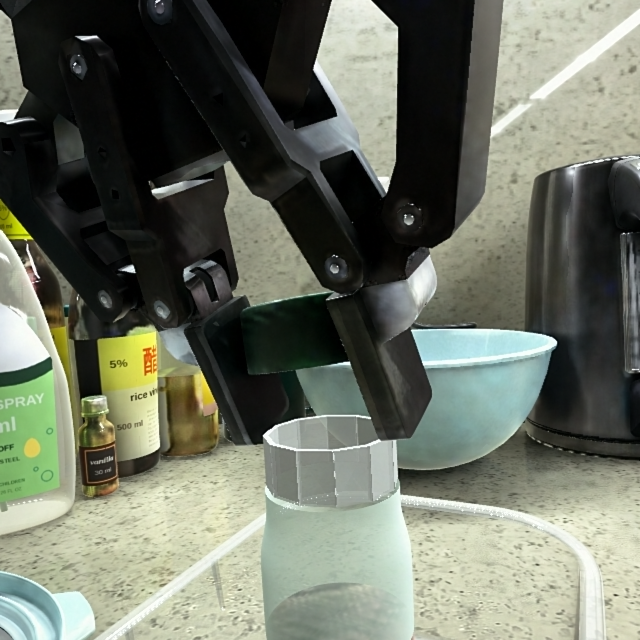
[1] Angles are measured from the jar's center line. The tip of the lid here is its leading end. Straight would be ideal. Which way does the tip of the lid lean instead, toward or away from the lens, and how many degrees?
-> Toward the lens, 6°
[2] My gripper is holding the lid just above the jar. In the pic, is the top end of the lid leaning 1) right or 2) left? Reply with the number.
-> 2
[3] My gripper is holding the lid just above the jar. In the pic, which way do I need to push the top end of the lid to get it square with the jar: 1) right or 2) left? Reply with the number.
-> 1
